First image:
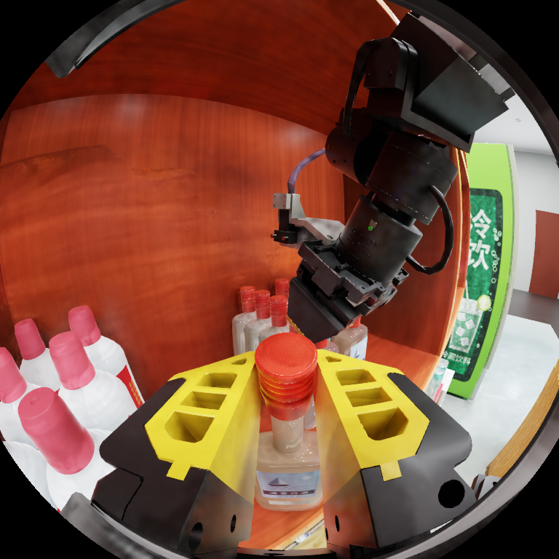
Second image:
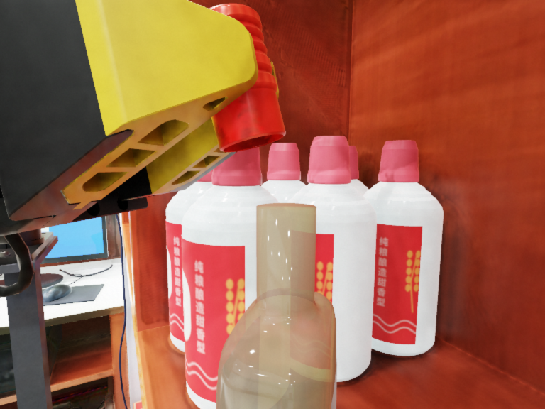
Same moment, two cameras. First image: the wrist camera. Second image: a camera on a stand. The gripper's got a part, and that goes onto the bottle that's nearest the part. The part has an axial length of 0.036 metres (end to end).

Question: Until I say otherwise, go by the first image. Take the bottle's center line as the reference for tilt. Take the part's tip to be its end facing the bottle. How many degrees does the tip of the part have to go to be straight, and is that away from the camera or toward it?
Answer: 15.0°, toward the camera
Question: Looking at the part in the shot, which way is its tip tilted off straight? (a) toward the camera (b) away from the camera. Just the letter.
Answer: b
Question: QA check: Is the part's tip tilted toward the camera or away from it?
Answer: The tip is tilted 15.0° away from the camera.
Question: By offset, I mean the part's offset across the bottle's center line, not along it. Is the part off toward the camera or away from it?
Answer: toward
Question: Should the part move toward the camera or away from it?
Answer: away
